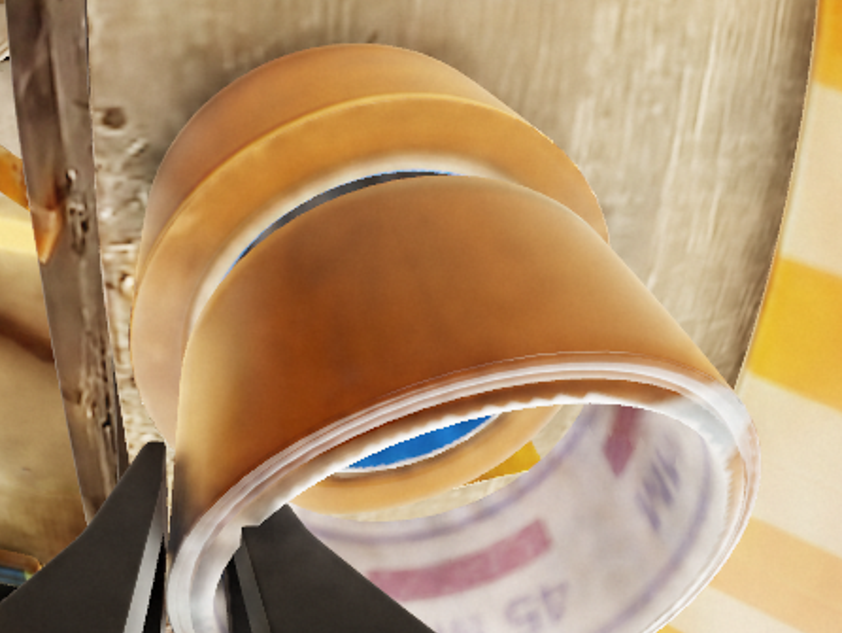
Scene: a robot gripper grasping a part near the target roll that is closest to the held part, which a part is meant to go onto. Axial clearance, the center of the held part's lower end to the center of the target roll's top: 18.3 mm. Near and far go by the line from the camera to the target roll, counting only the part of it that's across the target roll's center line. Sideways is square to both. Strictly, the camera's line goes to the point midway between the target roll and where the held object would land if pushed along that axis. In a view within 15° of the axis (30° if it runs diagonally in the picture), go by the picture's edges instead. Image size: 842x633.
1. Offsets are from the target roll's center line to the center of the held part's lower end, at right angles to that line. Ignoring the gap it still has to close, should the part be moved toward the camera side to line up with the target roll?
No
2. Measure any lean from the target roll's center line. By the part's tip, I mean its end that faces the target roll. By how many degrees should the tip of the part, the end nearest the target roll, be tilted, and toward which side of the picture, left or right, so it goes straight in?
5° to the left
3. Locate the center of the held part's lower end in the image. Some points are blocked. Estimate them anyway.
(416, 393)
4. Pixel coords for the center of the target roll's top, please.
(388, 344)
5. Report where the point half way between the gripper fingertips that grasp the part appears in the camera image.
(194, 468)
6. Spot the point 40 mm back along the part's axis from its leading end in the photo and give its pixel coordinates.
(461, 567)
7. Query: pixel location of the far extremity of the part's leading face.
(468, 522)
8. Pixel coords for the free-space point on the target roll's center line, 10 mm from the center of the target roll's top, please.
(400, 373)
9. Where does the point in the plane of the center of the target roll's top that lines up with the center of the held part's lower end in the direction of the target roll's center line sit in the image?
(392, 338)
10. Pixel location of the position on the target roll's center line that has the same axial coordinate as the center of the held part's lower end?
(411, 399)
